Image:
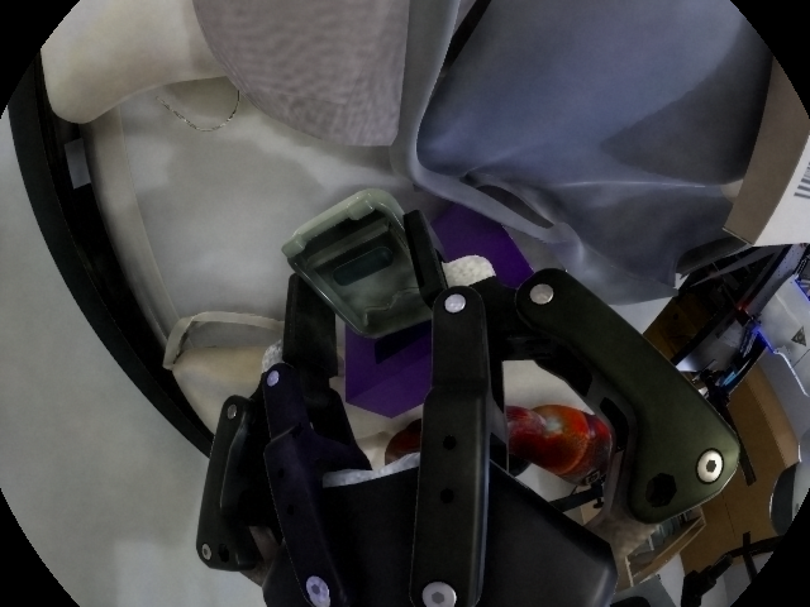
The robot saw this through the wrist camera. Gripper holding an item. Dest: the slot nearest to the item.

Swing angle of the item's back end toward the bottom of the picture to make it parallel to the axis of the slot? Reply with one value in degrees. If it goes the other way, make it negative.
13
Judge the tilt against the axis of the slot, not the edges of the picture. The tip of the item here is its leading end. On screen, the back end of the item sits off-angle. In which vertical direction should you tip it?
Down
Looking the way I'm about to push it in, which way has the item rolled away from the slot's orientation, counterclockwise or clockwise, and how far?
Clockwise, 5°.
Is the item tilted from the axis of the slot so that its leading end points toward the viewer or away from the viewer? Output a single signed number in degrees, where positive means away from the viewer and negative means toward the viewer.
3
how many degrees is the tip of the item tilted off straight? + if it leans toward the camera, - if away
-3°
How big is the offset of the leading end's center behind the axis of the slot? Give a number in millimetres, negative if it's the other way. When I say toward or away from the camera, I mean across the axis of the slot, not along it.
2
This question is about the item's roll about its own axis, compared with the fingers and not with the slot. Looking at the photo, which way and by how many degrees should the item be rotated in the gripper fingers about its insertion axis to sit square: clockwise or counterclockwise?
counterclockwise, 5°
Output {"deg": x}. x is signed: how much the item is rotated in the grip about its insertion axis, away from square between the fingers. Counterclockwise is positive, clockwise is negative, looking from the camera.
{"deg": -5}
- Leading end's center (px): (409, 318)
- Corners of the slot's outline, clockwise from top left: (374, 343), (450, 292), (457, 314), (375, 365)
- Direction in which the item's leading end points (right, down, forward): [0.48, 0.63, 0.61]
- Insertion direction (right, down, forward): [0.65, 0.47, 0.59]
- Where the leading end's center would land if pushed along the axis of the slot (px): (413, 322)
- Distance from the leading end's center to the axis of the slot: 4 mm
